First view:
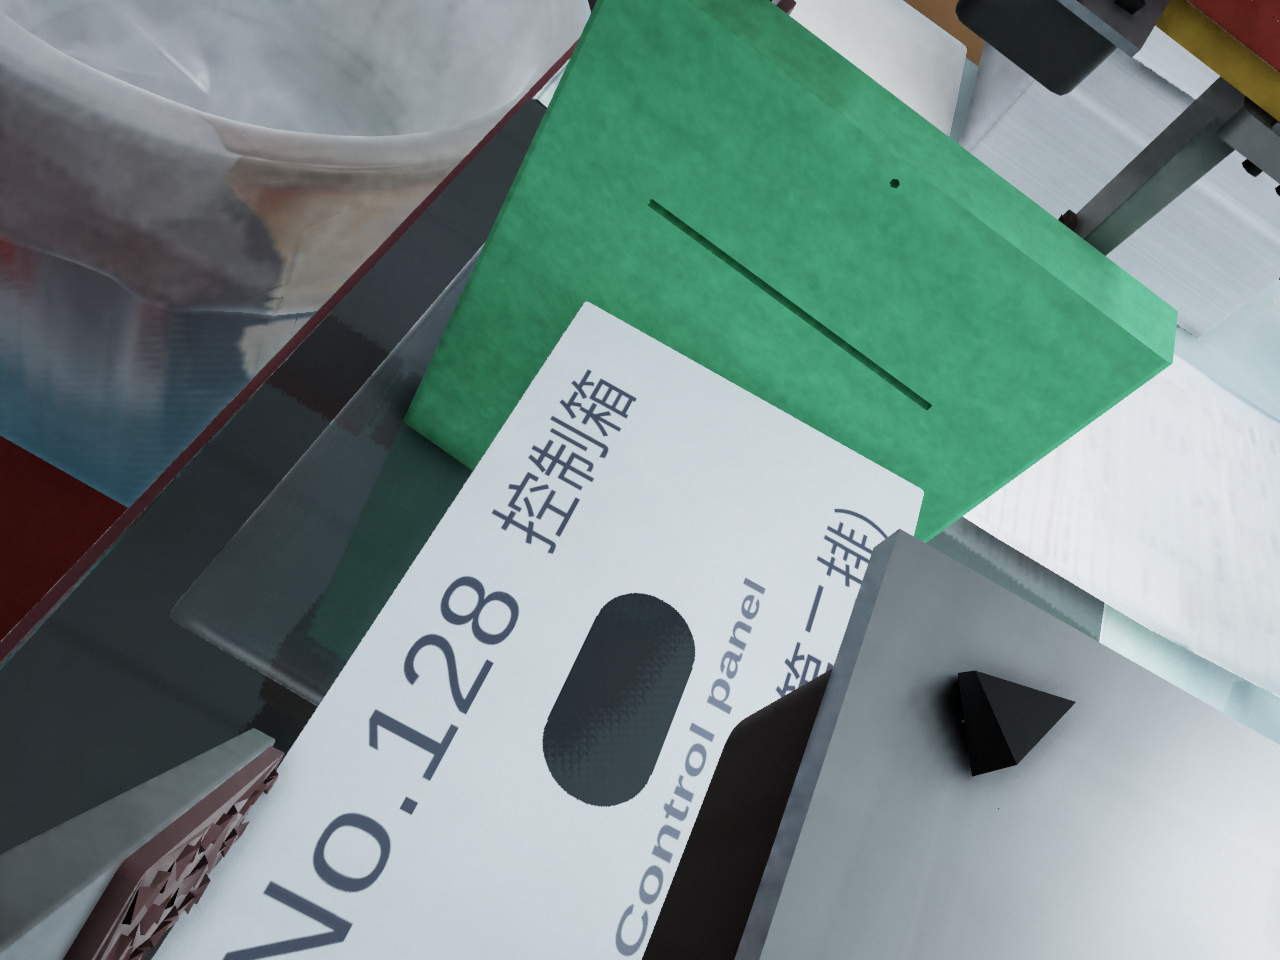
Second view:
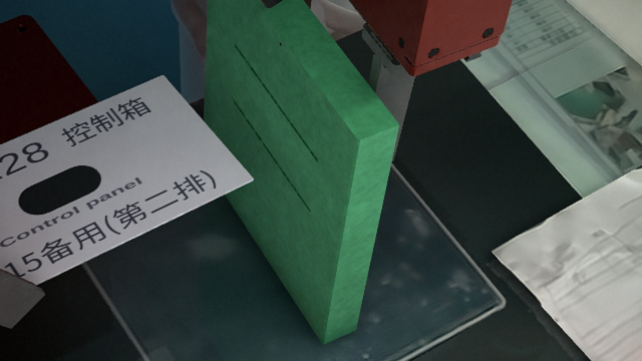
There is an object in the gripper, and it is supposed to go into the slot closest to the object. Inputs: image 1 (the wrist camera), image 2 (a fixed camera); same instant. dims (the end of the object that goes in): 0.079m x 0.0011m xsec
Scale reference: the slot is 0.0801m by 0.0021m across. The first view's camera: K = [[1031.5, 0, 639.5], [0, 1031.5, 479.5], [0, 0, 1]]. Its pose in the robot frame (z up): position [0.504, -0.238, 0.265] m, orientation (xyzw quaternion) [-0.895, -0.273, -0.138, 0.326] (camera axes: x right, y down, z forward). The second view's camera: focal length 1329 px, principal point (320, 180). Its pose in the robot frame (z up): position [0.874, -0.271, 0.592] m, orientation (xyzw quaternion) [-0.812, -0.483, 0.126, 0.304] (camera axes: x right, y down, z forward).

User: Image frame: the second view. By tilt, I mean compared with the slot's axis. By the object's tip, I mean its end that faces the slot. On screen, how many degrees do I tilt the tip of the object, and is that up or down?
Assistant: 4°, down
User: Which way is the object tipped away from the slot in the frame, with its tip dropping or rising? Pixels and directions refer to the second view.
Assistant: rising
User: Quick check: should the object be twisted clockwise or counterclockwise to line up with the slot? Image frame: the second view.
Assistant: clockwise
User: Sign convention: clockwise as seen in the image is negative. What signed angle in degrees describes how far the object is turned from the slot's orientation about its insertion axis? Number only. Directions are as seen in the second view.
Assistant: 5
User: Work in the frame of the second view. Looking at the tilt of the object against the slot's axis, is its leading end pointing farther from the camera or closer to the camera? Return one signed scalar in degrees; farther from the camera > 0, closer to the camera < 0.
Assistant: 2
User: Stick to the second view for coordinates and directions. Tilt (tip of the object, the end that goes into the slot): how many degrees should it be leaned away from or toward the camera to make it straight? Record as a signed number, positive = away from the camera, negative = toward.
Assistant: -2°
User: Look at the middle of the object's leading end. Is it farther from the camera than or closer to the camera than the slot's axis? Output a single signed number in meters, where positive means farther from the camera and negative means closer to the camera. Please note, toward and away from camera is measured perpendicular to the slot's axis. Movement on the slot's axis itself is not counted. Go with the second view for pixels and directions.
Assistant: -0.005
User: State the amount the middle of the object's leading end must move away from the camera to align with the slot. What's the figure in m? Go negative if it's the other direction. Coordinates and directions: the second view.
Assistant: 0.005
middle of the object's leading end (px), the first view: (756, 396)
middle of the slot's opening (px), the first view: (791, 306)
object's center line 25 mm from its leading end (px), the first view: (719, 481)
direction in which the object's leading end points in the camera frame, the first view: [0.35, -0.68, 0.64]
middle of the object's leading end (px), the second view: (207, 125)
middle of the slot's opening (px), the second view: (274, 101)
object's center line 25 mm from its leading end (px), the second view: (159, 147)
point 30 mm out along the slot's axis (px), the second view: (218, 122)
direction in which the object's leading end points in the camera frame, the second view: [0.82, -0.41, 0.40]
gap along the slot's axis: 0.037 m
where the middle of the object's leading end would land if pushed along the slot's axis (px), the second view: (277, 99)
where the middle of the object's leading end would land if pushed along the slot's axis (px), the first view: (809, 301)
